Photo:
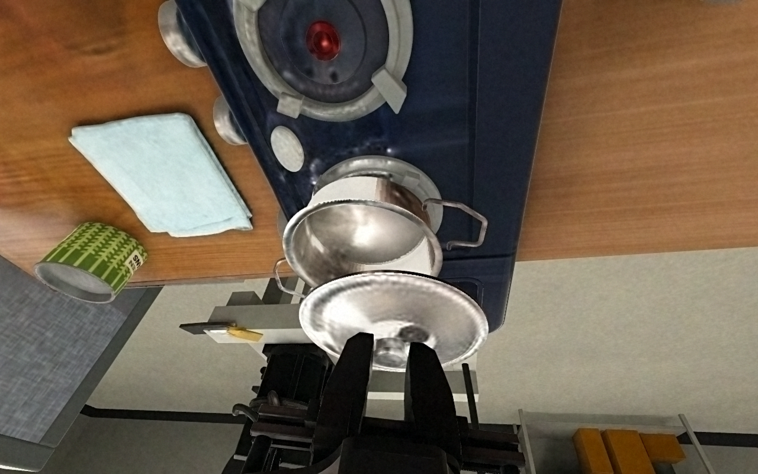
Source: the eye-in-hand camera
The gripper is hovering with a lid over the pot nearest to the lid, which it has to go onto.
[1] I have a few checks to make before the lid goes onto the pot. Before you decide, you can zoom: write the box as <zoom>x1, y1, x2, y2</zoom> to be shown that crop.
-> <zoom>210, 54, 630, 474</zoom>
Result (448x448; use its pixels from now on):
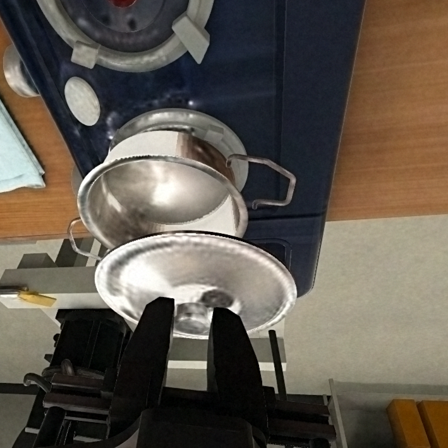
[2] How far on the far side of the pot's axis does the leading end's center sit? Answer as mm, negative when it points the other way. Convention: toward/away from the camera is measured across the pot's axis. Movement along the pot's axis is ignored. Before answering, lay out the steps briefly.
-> Leading end at [194, 293], pot at [160, 221]
Gap along the axis ≈ 36.7 mm
Pushed straight on, it lands at [197, 232]
Its miss has a component of 7.1 px further from the camera
Scale that way ≈ 1.13 px/mm
Offset = 7.1 / 1.13 = 6.3 mm
Answer: 6.3
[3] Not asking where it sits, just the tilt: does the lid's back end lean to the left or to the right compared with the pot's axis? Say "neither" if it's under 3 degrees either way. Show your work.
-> Leading end at [194, 293]
10 mm back along its center line: [192, 312]
If it were straight, that would be at [193, 313]
The difference has a component of 0.3 px to the left
At about 2.17 px/mm, that's 0.3 / 2.17 = 0.1 mm
Its back end leans asin(0.1 / 10) = 1° that way, so its leading end points to the right
Answer: neither
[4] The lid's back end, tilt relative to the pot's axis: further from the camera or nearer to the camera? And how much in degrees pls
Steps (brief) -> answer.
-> If it were straight, the lid would be seen about 62° from end-on
It's seen about 60° from end-on
Its back end leans 62 - 60 = 2° nearer to the camera, so its leading end points further from the camera
Answer: nearer, 2 degrees
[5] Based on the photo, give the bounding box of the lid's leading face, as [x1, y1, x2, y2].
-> [95, 229, 296, 336]
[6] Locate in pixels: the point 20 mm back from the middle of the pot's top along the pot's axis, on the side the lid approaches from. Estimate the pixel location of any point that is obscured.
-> [156, 252]
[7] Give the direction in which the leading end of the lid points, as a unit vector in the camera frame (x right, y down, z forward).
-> [0.09, -0.70, 0.71]
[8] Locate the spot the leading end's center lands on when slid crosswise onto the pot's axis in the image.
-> [151, 282]
